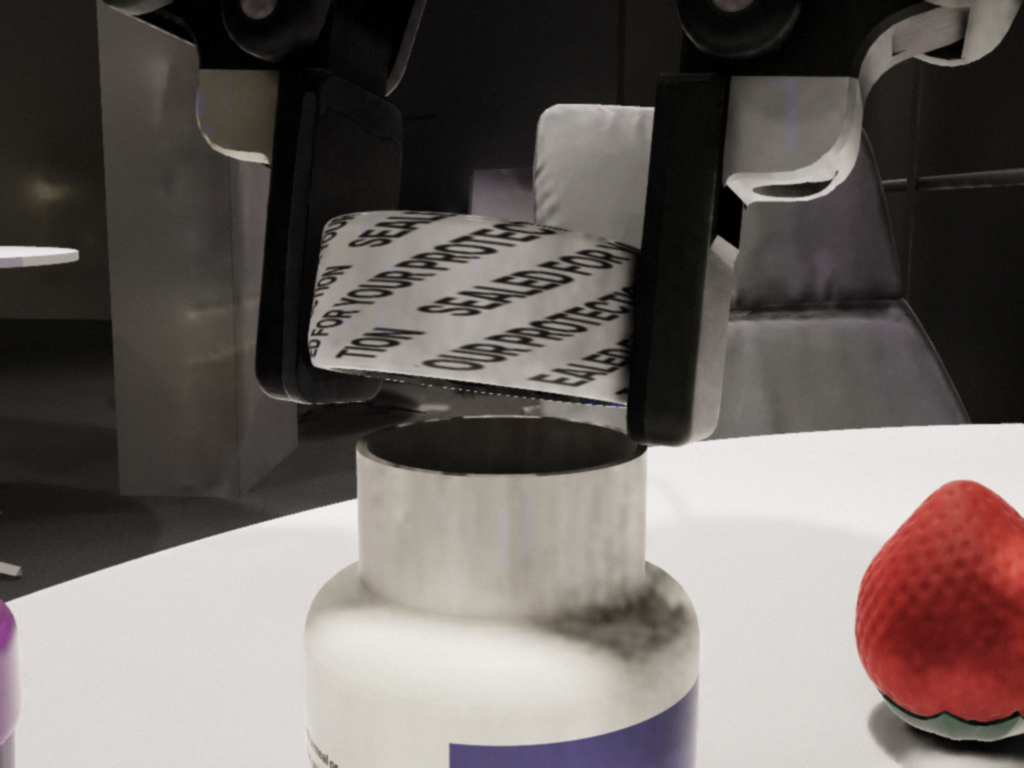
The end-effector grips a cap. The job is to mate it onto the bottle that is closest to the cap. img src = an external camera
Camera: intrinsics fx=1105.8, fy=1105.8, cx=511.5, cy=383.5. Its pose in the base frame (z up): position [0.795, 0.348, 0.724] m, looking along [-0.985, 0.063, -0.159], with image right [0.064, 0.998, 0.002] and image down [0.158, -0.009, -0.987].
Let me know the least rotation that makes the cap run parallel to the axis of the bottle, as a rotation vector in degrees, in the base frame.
[8, 11, 0]
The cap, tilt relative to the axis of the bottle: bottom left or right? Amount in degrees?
7° left
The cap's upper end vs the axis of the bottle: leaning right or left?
Right
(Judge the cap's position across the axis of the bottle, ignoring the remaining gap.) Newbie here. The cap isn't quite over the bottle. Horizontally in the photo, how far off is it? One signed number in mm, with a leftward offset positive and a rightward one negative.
+2.5 mm
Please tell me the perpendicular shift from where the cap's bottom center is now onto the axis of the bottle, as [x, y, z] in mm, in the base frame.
[-0.4, 2.6, 0.0]
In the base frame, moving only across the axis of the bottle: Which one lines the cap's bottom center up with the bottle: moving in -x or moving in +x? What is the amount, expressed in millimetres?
0.4 mm -x
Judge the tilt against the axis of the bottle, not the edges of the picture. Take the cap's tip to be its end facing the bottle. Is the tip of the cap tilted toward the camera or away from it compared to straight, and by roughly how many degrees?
Toward the camera, 11°
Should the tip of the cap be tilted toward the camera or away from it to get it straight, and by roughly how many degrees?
Away from the camera, 11°
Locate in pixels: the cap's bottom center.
(479, 388)
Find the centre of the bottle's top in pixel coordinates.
(502, 442)
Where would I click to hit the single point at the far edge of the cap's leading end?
(477, 392)
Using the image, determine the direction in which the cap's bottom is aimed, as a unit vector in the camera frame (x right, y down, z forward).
[-0.13, 0.99, -0.04]
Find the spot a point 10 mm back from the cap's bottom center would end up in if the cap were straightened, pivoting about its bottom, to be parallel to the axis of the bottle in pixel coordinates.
(479, 300)
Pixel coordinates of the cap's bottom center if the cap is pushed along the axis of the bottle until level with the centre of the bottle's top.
(480, 443)
